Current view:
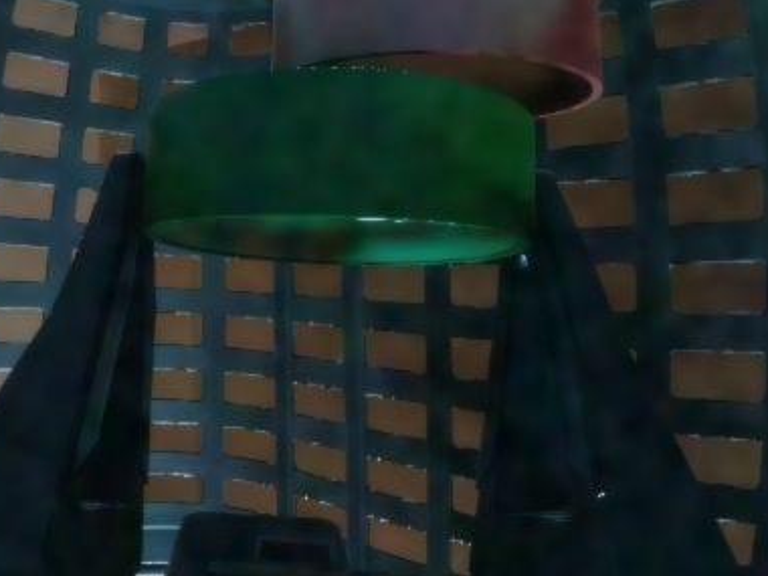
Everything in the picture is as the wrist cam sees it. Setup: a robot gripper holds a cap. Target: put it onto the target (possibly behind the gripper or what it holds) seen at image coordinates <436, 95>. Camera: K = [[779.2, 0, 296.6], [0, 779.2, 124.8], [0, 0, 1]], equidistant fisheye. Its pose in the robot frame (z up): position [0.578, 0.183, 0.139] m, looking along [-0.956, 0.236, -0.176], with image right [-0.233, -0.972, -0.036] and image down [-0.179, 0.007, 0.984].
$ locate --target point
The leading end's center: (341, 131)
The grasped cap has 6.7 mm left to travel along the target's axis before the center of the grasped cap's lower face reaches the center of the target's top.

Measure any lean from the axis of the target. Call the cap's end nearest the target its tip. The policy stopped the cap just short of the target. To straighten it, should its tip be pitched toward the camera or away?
Its tip should be pitched toward the camera.

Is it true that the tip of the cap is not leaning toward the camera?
Yes

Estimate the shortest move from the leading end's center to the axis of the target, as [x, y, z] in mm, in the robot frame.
[-2.9, -16.5, 0.0]

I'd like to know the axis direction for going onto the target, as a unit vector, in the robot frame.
[0.00, 0.00, -1.00]

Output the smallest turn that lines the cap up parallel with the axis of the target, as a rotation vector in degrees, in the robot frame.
[-1, -5, 0]
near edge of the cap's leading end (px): (327, 65)
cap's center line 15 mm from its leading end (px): (338, 215)
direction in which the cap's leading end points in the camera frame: [0.04, -0.96, 0.27]
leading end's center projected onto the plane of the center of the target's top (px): (342, 93)
